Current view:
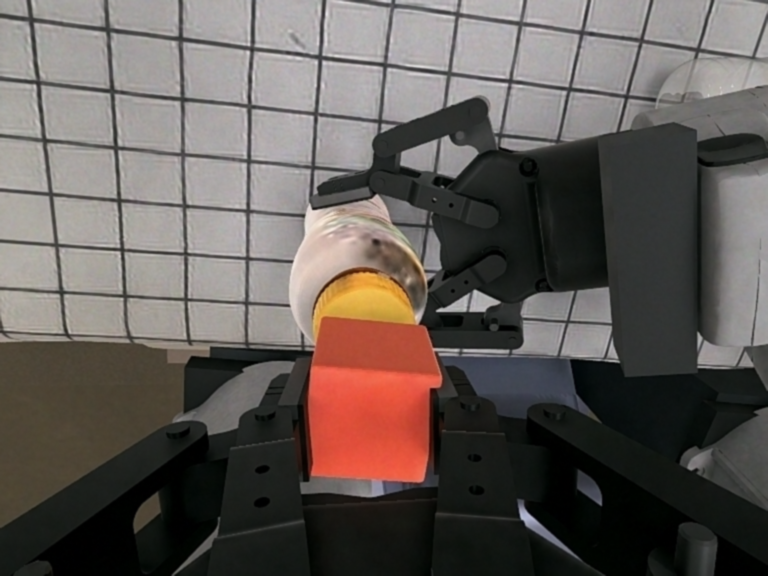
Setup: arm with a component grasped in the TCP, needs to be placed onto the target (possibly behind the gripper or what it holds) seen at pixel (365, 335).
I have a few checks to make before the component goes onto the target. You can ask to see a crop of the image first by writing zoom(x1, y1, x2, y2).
zoom(260, 280, 480, 500)
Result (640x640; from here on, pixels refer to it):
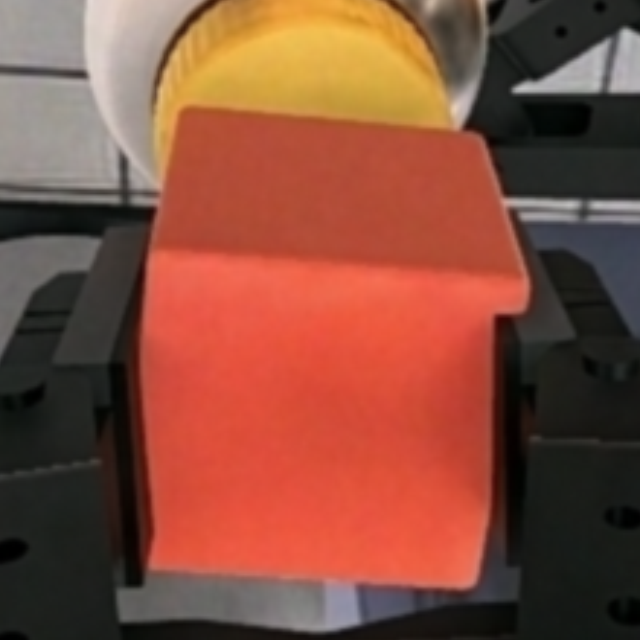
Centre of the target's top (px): [307, 160]
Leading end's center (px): [316, 252]
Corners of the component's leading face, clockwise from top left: [178, 100], [484, 128], [442, 391], [156, 369]
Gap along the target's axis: 14 mm
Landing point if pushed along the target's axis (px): [308, 197]
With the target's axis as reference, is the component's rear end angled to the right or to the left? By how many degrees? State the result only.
Left, 3.2 deg
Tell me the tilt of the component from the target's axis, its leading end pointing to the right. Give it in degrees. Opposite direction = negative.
+3.2
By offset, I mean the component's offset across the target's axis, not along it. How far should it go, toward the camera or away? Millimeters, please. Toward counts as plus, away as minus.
+5 mm
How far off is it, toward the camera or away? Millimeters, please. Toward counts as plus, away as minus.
-5 mm
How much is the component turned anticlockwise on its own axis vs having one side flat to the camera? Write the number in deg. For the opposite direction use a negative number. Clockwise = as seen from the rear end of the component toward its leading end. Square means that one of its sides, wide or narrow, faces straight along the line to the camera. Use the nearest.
-7.8
